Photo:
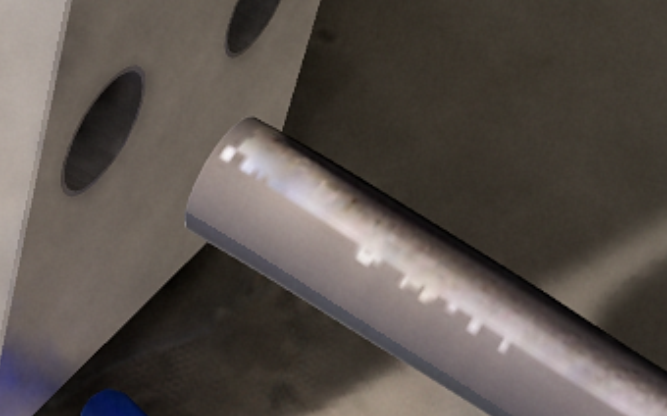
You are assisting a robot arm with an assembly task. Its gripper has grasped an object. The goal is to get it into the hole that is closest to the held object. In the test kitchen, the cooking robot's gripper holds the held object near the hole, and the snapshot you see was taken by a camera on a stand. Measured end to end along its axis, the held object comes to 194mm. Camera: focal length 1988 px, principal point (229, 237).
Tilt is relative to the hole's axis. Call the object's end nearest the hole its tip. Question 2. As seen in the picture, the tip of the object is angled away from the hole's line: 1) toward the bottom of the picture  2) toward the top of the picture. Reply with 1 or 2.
2
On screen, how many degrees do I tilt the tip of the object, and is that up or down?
3°, down
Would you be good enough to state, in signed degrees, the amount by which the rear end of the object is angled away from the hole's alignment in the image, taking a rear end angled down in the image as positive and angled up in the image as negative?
+3°
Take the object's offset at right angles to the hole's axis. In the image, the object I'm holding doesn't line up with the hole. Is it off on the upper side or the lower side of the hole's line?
upper
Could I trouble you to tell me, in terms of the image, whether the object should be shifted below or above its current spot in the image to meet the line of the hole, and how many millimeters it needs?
Below, 2.5 mm
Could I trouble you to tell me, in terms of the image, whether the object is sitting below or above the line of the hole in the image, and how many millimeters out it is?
Above, 2.5 mm
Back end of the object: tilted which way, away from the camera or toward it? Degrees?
Away from the camera, 2°
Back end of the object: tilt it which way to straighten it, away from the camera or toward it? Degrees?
Toward the camera, 2°
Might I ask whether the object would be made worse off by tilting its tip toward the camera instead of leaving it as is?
Yes
